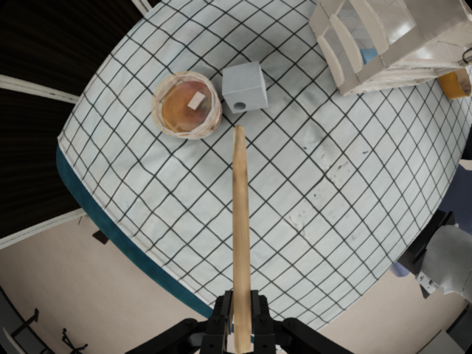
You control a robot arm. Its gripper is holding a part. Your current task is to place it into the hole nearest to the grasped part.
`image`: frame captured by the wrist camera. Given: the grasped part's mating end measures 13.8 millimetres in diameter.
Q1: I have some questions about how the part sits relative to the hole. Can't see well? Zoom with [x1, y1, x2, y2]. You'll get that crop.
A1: [190, 80, 290, 180]
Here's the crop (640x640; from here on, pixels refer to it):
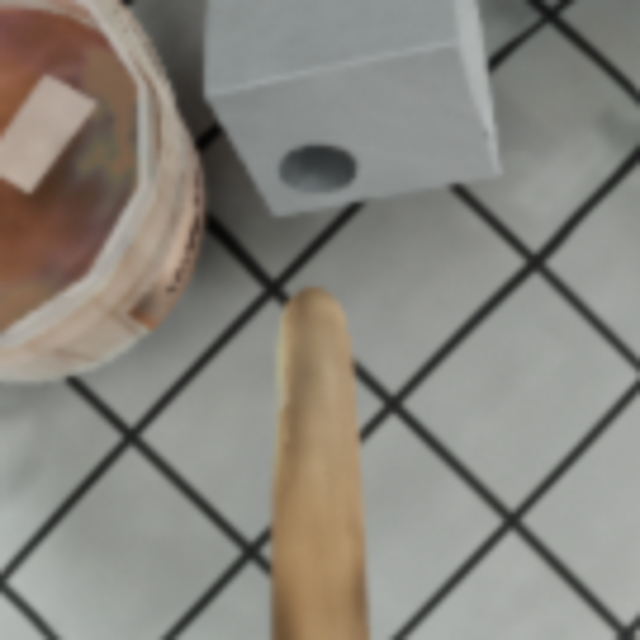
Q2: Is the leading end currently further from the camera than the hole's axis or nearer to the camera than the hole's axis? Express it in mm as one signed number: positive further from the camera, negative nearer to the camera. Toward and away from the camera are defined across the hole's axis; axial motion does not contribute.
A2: -1
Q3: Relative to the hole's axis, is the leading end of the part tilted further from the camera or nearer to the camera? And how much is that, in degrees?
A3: Further, 1.9°
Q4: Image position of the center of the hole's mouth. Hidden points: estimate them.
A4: x=317, y=169
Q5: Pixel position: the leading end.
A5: x=312, y=296
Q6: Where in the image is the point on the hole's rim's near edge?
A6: x=317, y=144
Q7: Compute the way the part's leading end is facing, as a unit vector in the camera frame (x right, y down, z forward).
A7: [-0.01, -0.94, 0.35]
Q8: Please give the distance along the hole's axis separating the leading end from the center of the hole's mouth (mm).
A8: 29 mm
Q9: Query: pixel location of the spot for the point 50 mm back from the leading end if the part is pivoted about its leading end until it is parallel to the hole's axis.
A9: x=318, y=564
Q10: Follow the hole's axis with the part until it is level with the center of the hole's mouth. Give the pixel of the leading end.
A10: x=309, y=167
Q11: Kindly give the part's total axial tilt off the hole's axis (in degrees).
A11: 1.9°
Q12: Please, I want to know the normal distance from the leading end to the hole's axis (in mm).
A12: 2 mm
